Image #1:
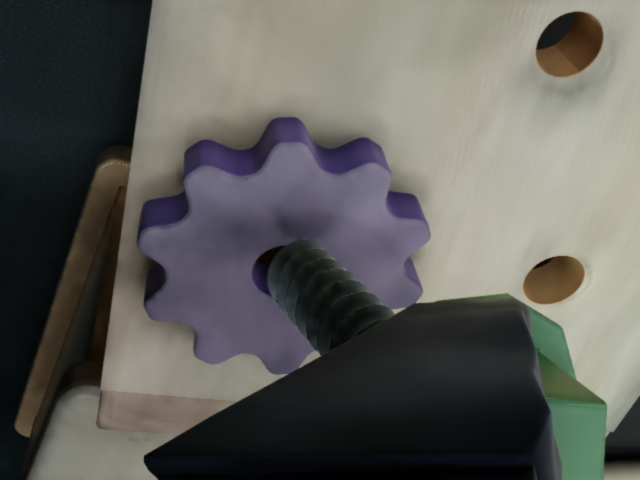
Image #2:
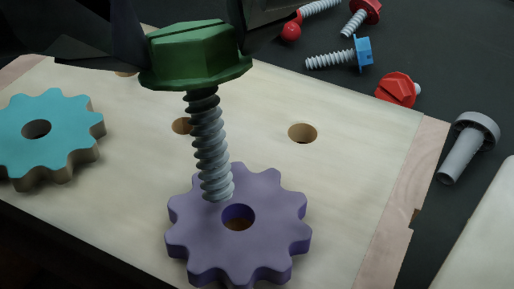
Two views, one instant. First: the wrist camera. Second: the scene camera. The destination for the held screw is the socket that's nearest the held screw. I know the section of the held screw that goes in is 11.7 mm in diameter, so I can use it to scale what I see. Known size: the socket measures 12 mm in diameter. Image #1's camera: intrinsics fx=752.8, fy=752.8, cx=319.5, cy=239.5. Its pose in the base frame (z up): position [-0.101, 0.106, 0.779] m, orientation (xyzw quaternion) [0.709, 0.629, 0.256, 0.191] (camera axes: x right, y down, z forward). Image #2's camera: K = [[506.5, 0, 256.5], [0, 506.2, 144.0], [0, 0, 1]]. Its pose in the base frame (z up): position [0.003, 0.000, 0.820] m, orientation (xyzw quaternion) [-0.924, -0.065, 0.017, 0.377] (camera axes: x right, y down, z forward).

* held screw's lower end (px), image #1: (295,266)
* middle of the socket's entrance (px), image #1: (285,272)
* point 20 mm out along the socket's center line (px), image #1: (296,351)
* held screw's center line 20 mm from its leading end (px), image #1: (348,322)
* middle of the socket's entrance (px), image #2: (238,216)
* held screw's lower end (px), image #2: (217,196)
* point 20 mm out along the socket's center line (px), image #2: (237,180)
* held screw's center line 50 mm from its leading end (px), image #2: (192,57)
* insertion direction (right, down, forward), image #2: [-0.02, 0.70, 0.72]
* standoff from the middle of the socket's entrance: 8 mm
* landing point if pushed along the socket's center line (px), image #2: (218,210)
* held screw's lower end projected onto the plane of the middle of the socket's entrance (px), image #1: (291,238)
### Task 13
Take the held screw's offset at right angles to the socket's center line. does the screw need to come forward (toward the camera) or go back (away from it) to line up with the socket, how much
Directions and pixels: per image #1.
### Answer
back, 7 mm
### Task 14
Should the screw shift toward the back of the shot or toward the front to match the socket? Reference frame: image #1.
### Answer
Toward the back
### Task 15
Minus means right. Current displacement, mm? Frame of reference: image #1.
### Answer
-2 mm
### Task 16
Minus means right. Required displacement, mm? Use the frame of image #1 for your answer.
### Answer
2 mm
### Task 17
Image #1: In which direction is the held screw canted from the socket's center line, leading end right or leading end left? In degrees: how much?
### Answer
left, 18.1°
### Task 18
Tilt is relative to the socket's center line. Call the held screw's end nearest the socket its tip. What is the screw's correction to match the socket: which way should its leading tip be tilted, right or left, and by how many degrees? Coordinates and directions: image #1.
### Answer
Right, 18.1 degrees
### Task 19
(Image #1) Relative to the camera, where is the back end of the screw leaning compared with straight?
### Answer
Toward the camera
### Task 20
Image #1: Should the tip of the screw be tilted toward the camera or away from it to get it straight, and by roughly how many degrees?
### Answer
Toward the camera, 10.7°
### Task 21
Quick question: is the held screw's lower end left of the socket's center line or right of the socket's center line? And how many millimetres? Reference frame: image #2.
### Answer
left, 7 mm
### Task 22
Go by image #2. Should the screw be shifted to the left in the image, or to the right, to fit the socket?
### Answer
It should be shifted to the right.
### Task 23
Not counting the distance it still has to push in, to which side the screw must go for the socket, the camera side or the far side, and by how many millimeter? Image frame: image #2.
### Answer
To the camera side, 3 mm.
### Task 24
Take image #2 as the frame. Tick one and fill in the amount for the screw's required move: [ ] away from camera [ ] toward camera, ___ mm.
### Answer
Toward camera, 3 mm
